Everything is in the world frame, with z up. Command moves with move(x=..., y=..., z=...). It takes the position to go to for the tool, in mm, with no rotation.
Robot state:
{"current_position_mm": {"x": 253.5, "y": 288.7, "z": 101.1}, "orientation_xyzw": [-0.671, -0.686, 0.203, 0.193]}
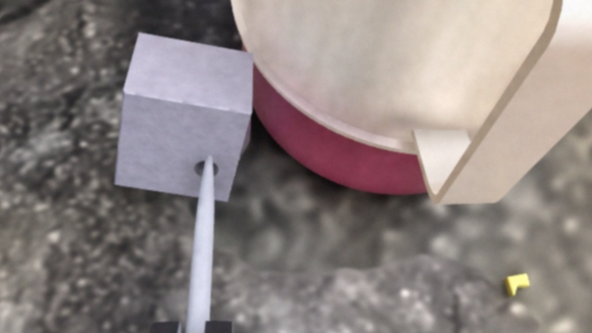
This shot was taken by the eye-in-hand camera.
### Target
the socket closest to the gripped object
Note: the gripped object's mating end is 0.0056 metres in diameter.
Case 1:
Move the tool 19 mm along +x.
move(x=272.5, y=288.7, z=101.1)
